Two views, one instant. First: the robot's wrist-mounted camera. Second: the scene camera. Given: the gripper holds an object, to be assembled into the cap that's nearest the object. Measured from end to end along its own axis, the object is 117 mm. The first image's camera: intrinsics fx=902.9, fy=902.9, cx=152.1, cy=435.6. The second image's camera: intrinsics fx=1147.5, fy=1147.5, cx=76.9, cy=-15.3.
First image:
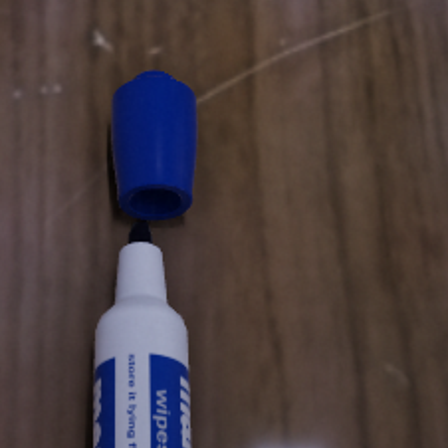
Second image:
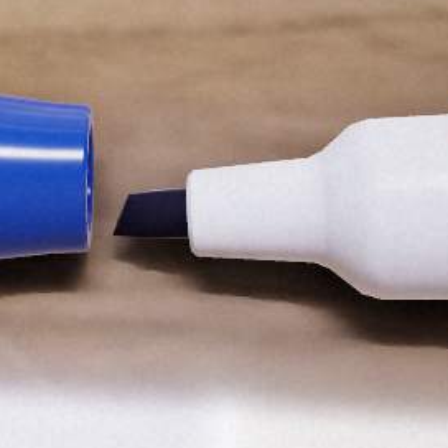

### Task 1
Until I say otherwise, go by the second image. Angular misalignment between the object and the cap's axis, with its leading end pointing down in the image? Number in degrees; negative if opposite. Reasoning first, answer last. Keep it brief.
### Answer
Leading end at (110, 223)
30 mm back along its center line: (402, 215)
If it were straight, that would be at (398, 228)
The difference has a component of 14.4 px up in the image
At about 9.95 px/mm, that's 14.4 / 9.95 = 1.4 mm
Its back end leans asin(1.4 / 30) = 3° that way, so its leading end points down in the image
Answer: 3
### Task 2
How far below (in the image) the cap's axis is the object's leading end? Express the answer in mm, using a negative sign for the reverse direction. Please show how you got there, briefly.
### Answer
Leading end at (110, 223), cap at (90, 177)
Gap along the axis ≈ 2.1 mm
Pushed straight in, it lands at (90, 222)
Its miss has a component of 44.9 px down in the image
Scale that way ≈ 9.62 px/mm
Offset = 44.9 / 9.62 = 4.7 mm
Answer: 4.7
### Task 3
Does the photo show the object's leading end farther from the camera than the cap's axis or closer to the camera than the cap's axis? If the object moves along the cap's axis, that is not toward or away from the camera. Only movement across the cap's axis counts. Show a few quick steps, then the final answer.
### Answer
The second image: leading end at (110, 223), cap at (90, 177)
The first image: leading end at (137, 220), cap at (155, 203)
Let g be the gap along the axis, d the offset away from the second image's camera, and s the offset downward in the second image
s ≈ 4.7 mm
In the second image it looks 2.2 mm out along the axis: 1.0 g + 0.06 d = 2.2
In the first image it looks 3.4 mm out along the axis: 0.87 g + 0.46 d + 0.18 s = 3.4
Solving: g = 2.1 mm, d = 1.6 mm
Answer: farther
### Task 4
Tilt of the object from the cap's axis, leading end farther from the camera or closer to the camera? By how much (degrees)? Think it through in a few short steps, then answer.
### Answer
If it were straight, the object would be seen about 88° from end-on
It's seen about 81° from end-on
Its back end leans 88 - 81 = 7° closer to the camera, so its leading end points farther from the camera
Answer: 7° farther
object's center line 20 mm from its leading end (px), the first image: (138, 303)
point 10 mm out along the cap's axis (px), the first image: (156, 247)
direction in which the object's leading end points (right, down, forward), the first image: [-0.01, -0.92, 0.38]
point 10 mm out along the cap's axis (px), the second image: (185, 179)
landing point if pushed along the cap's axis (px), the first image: (137, 211)
